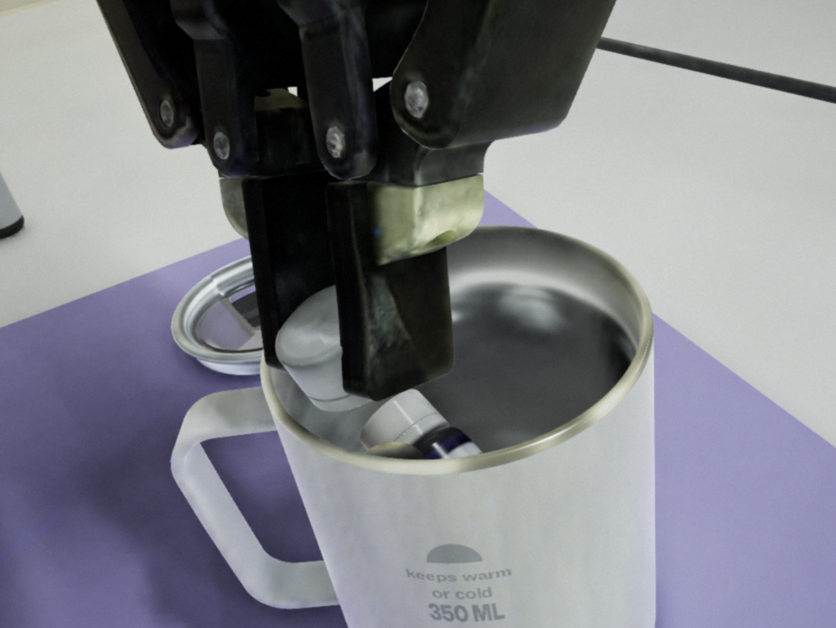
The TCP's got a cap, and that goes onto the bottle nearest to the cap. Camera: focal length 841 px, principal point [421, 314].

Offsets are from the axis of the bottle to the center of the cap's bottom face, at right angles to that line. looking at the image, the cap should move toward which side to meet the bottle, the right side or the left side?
the right side
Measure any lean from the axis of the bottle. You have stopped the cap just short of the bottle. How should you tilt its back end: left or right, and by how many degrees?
Right, 17°
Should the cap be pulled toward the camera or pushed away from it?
pulled
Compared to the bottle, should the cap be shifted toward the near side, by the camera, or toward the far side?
Toward the near side, 1.4 mm.
